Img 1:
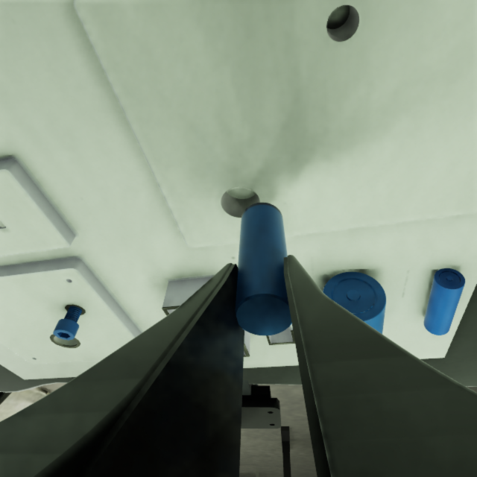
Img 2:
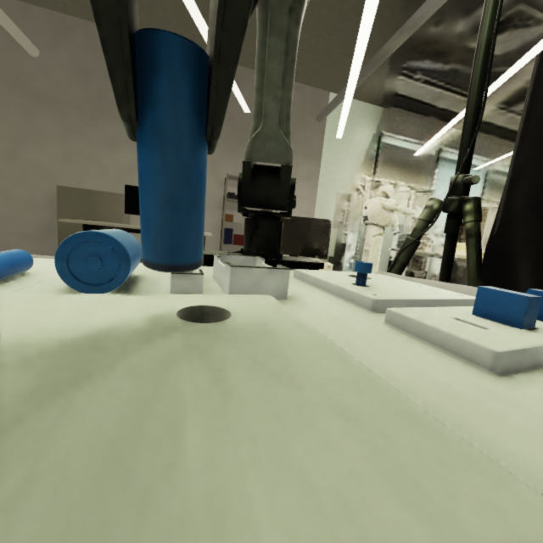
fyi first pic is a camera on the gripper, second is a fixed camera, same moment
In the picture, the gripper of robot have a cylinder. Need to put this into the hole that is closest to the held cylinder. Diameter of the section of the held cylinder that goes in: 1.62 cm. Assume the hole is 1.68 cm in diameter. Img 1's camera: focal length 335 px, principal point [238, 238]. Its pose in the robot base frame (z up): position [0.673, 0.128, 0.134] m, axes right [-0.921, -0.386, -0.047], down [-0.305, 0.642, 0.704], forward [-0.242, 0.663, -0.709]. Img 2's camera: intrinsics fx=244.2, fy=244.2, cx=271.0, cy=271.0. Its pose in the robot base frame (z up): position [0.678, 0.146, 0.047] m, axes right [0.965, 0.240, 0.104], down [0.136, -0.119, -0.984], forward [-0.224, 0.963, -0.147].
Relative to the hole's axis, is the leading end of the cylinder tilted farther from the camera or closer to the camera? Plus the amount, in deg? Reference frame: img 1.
10 degrees farther
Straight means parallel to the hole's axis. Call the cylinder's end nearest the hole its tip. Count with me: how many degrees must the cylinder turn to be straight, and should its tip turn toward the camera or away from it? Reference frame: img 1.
10 degrees, toward the camera.
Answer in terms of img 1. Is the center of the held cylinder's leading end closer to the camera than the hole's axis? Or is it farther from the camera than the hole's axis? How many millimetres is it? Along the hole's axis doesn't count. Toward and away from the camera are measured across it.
5 mm closer
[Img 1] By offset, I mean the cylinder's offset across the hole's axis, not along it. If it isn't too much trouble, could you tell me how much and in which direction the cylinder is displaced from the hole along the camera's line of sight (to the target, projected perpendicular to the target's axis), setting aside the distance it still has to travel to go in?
5 mm toward the camera
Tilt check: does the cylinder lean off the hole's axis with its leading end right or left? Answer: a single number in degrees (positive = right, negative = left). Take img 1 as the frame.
0
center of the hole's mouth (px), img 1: [240, 203]
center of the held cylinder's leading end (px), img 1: [261, 220]
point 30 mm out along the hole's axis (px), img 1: [236, 254]
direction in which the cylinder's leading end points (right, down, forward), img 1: [0.05, -0.56, 0.82]
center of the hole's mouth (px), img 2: [204, 313]
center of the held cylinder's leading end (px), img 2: [173, 263]
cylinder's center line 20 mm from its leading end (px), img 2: [174, 190]
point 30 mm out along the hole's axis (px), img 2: [211, 218]
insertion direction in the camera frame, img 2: [-0.10, 0.98, 0.15]
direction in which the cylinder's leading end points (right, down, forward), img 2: [-0.13, 0.94, 0.32]
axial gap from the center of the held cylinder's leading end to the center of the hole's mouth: 16 mm
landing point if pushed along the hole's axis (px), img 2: [171, 316]
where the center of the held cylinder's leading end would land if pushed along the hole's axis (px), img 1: [261, 194]
